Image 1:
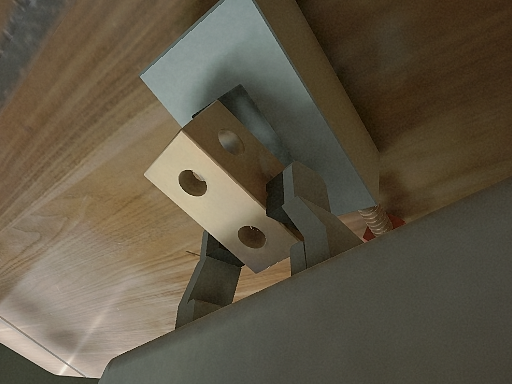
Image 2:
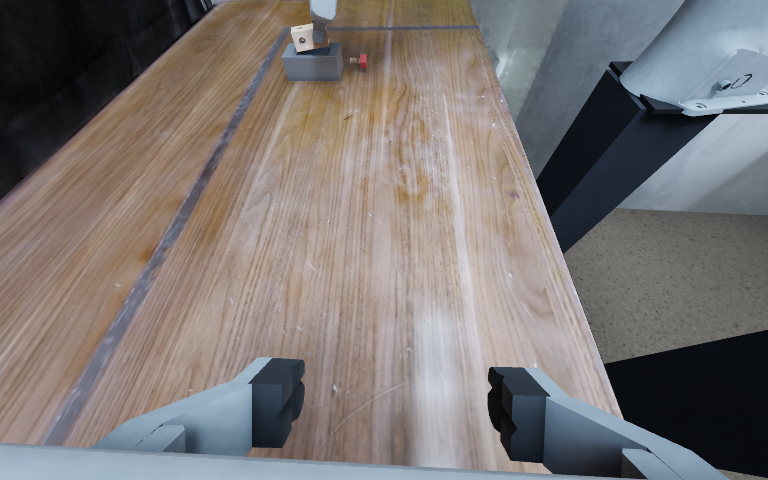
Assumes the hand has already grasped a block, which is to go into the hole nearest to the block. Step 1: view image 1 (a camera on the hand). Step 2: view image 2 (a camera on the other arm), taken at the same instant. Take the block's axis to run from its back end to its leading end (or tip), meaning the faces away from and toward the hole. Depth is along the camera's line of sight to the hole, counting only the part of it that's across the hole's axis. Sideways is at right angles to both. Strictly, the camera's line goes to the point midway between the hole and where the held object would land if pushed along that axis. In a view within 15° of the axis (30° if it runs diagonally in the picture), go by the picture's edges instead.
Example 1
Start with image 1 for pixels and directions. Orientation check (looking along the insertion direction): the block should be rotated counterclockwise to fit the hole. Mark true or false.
False

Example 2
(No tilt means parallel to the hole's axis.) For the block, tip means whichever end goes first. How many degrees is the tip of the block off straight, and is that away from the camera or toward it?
4°, away from the camera

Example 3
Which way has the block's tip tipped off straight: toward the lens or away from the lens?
Away from the lens, by 4°.

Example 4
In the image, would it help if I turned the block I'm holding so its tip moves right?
No

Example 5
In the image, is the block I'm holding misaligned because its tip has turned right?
Yes

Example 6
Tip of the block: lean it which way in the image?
Left

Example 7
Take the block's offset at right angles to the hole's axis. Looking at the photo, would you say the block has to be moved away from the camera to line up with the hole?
No

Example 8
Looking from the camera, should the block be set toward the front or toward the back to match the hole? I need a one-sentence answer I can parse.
It should be set toward the front.
